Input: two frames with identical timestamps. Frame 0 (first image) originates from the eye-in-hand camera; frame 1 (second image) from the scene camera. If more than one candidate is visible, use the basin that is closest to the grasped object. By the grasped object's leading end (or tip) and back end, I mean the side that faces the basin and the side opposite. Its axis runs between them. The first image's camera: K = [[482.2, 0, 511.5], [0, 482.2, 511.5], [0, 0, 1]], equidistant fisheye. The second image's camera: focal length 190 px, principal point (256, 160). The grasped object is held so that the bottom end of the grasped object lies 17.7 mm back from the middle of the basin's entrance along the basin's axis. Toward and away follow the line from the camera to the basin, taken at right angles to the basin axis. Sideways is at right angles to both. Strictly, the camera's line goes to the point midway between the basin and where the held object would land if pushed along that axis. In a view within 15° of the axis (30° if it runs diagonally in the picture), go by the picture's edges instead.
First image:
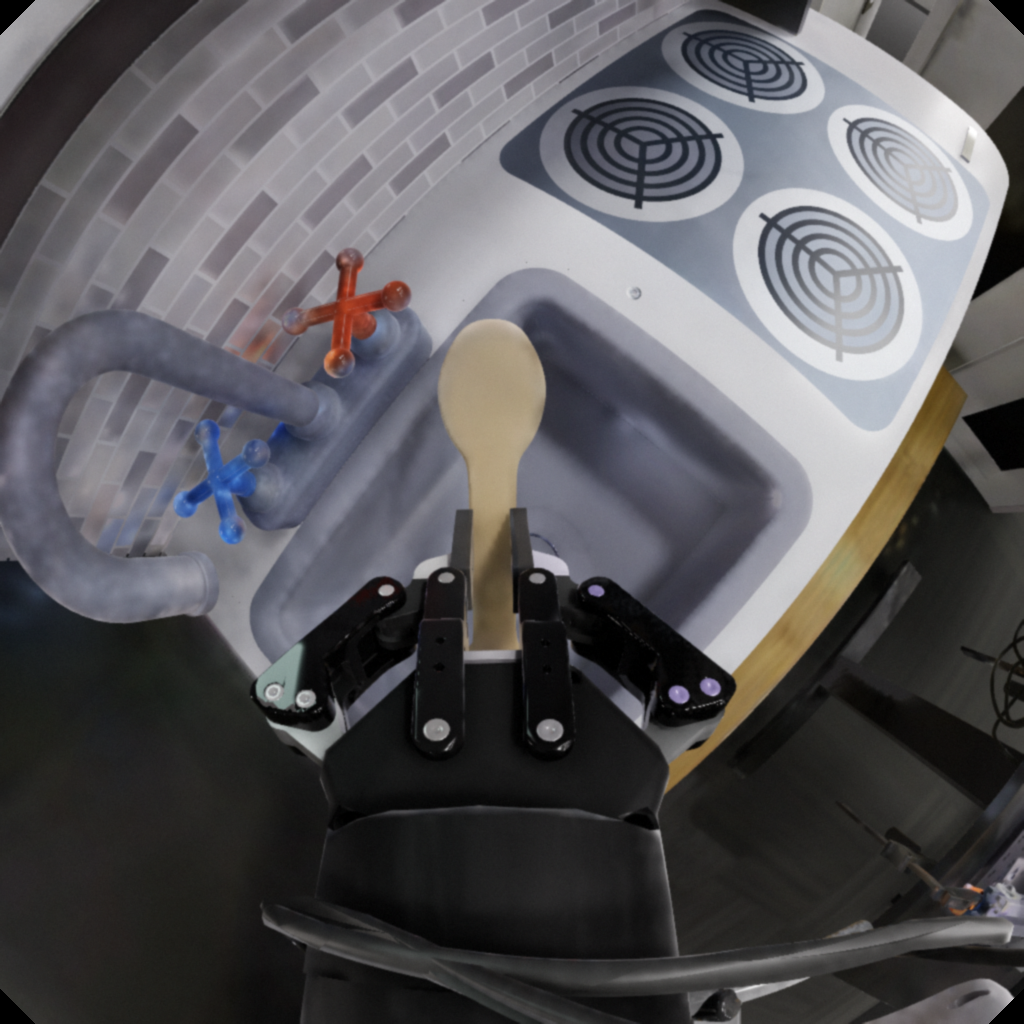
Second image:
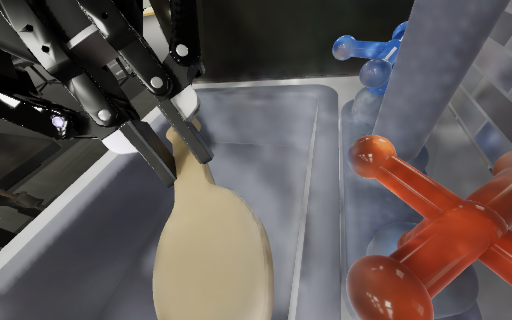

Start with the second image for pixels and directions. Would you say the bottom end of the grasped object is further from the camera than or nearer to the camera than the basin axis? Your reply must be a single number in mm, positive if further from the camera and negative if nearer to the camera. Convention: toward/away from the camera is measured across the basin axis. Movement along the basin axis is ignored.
-24
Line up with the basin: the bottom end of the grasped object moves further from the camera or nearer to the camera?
Further
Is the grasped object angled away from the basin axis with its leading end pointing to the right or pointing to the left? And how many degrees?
Right, 10°
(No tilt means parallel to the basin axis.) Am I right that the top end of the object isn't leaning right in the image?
Yes
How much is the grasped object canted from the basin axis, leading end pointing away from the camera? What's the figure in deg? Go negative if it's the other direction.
-11
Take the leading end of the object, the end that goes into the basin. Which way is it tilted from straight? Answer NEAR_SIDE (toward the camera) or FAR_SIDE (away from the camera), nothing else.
NEAR_SIDE
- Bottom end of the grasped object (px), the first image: (499, 513)
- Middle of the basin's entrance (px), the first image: (499, 570)
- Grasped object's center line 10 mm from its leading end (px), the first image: (498, 516)
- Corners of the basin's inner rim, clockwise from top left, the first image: (532, 282), (793, 497), (471, 827), (260, 619)
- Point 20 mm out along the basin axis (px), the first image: (489, 575)
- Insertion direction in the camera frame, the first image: [0.17, 0.03, 0.98]
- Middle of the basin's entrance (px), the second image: (201, 171)
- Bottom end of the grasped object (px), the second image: (194, 182)
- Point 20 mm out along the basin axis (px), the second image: (190, 152)
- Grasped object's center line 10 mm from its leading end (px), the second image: (183, 171)
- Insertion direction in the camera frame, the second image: [0.17, 0.68, 0.71]
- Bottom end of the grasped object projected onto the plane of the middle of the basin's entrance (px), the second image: (205, 199)
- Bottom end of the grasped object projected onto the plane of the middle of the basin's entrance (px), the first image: (506, 514)
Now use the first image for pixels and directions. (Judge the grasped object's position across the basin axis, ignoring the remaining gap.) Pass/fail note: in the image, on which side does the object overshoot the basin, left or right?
Right
